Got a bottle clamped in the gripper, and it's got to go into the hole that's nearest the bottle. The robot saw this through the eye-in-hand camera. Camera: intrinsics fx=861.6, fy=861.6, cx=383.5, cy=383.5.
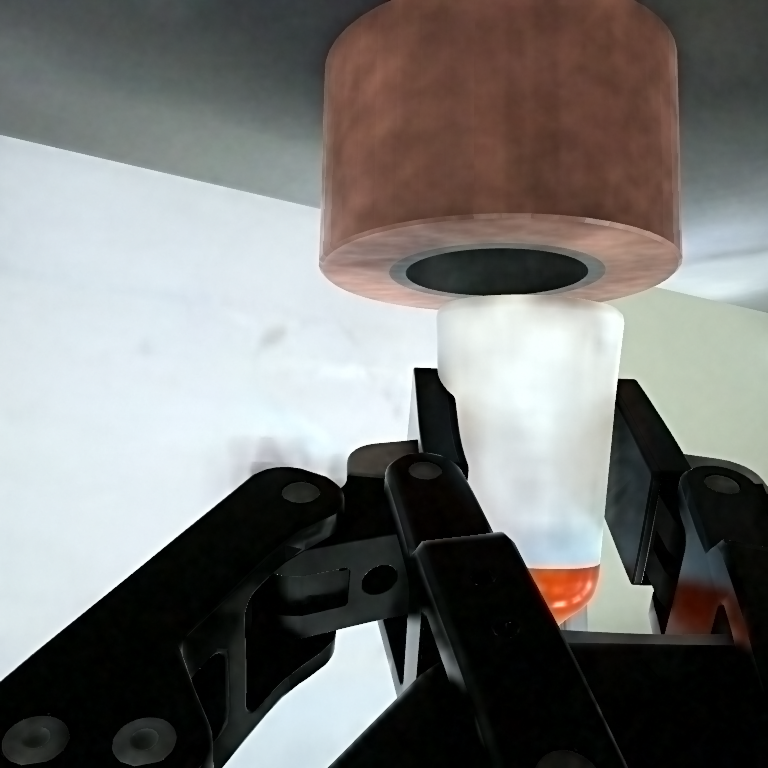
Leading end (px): [528, 308]
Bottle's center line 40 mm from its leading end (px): [520, 523]
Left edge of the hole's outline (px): [406, 276]
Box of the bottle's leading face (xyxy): [438, 292, 623, 321]
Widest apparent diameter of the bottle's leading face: 185 px
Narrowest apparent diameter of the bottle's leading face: 29 px
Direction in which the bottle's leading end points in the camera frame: [0.05, -1.00, 0.06]
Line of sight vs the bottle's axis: 81°
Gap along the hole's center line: 8.0 mm
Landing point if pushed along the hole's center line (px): [528, 266]
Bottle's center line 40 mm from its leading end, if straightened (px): [529, 524]
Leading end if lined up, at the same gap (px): [495, 314]
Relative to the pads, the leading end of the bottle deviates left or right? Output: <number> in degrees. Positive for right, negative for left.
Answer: 1
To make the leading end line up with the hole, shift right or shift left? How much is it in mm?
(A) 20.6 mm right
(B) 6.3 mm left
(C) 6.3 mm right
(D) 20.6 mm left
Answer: B
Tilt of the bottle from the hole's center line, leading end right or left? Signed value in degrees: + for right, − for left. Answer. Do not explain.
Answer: 2
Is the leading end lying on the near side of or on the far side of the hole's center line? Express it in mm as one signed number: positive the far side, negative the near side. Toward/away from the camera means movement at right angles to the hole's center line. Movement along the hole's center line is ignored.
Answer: -5.3
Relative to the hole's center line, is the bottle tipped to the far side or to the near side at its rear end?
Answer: Far side
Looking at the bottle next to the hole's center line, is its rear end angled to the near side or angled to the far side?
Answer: Far side
